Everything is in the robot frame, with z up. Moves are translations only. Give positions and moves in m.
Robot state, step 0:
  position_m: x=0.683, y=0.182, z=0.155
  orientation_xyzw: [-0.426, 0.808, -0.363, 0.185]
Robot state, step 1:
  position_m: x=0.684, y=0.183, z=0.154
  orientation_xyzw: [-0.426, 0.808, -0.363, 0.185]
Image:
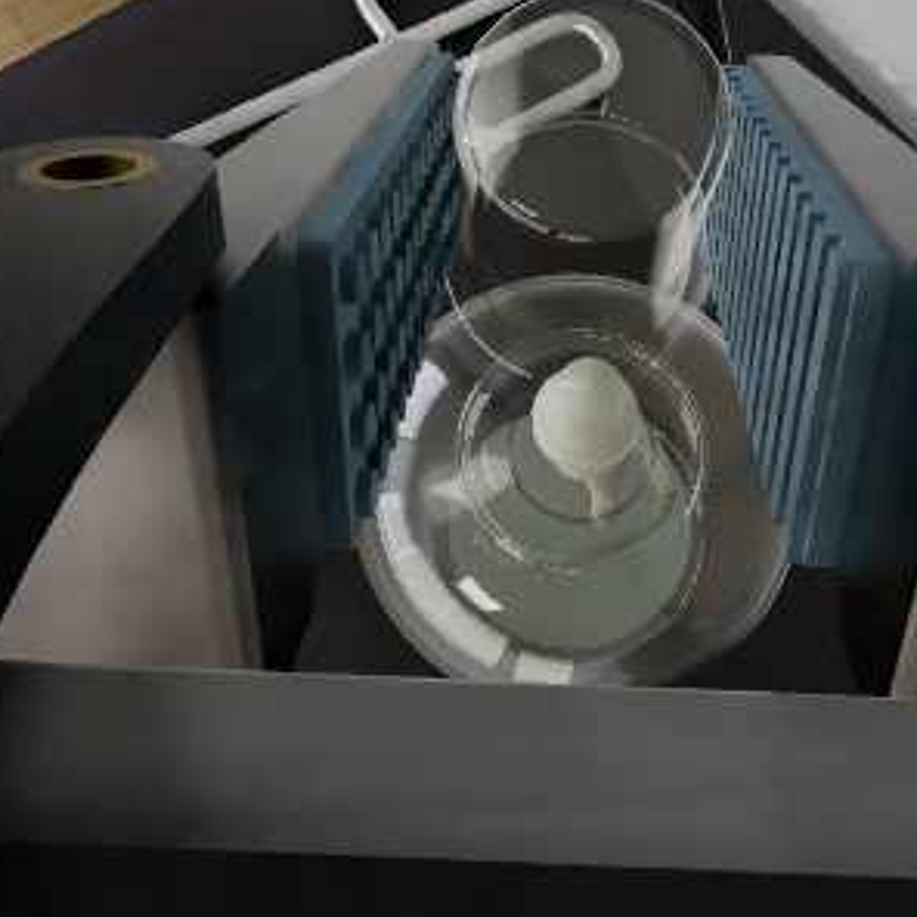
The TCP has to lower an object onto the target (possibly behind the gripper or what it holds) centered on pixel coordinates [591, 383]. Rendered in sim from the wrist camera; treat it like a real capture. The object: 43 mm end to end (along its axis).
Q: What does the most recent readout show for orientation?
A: [-0.426, 0.808, -0.363, 0.185]

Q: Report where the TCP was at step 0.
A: x=0.683, y=0.182, z=0.155

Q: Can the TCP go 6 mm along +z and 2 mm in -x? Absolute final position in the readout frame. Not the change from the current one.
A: x=0.682, y=0.183, z=0.160
